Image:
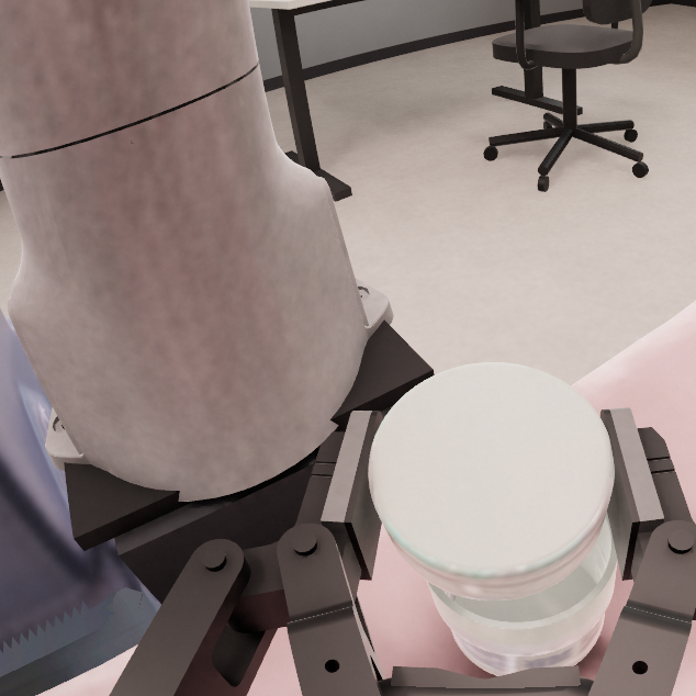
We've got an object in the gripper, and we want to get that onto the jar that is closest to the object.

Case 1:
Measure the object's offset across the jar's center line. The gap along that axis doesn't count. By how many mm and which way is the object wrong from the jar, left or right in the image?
4.7 mm left
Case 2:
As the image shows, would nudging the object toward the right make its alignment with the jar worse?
No
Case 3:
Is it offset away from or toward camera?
Away
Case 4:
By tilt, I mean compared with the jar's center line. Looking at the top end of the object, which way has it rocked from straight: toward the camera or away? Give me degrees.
Toward the camera, 12°
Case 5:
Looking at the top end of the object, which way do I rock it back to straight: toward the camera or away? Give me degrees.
Away from the camera, 12°
